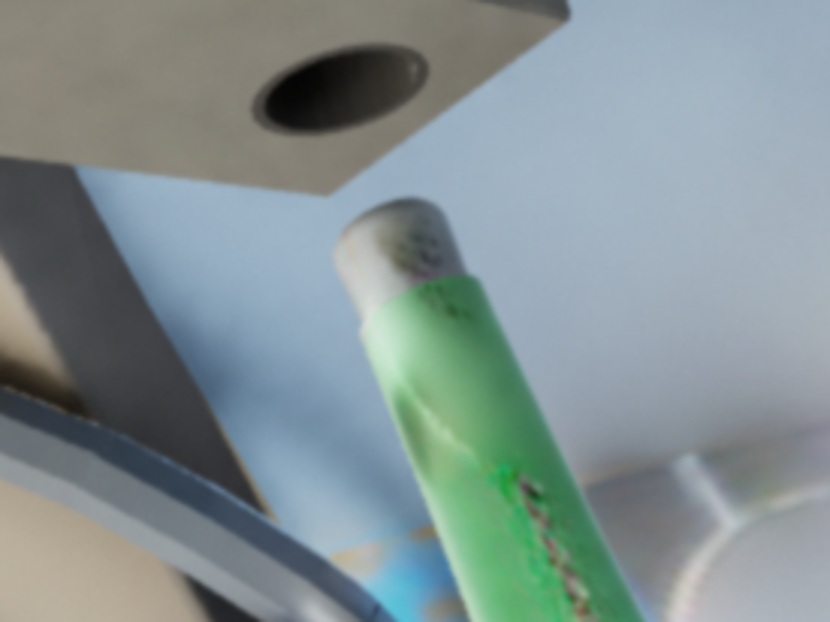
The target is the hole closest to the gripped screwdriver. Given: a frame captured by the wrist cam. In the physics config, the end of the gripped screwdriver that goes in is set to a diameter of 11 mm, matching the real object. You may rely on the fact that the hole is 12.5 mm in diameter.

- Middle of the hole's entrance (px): x=340, y=91
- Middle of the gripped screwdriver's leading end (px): x=382, y=221
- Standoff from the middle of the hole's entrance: 11.4 mm
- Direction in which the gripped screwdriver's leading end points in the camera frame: [-0.39, -0.90, 0.18]

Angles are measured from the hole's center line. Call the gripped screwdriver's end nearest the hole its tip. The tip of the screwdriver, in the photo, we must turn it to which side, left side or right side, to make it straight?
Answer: right

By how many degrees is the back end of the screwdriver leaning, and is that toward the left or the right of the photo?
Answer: 8°, toward the right.
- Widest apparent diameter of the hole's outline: 157 px
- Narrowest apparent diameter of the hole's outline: 70 px
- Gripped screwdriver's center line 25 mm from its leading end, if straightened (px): x=462, y=518
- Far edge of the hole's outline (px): x=349, y=124
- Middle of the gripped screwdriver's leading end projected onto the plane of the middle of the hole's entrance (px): x=346, y=90
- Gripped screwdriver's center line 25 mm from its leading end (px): x=506, y=502
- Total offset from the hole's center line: 0.5 mm
